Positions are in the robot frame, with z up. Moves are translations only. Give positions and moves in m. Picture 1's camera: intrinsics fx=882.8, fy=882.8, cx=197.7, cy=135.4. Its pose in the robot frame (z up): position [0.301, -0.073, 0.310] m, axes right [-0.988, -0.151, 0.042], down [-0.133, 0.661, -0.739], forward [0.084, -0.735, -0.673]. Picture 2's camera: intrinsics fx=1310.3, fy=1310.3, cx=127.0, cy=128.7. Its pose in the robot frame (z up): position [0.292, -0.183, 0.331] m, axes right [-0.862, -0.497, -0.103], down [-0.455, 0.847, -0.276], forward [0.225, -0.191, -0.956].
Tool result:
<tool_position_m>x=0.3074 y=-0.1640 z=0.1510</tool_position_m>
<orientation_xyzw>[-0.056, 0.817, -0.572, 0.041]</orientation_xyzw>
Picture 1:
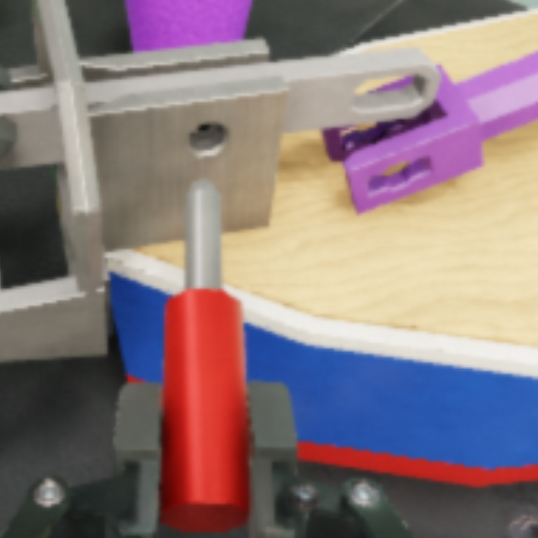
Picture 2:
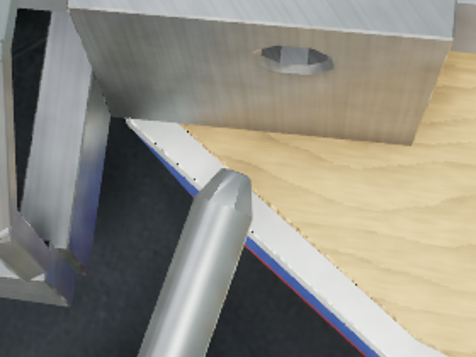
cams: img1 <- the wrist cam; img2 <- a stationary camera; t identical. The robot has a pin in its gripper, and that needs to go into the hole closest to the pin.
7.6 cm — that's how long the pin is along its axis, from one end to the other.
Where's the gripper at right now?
x=0.3074 y=-0.1640 z=0.1510

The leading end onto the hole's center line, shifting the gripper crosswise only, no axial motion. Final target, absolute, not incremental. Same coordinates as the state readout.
x=0.3020 y=-0.1662 z=0.1484
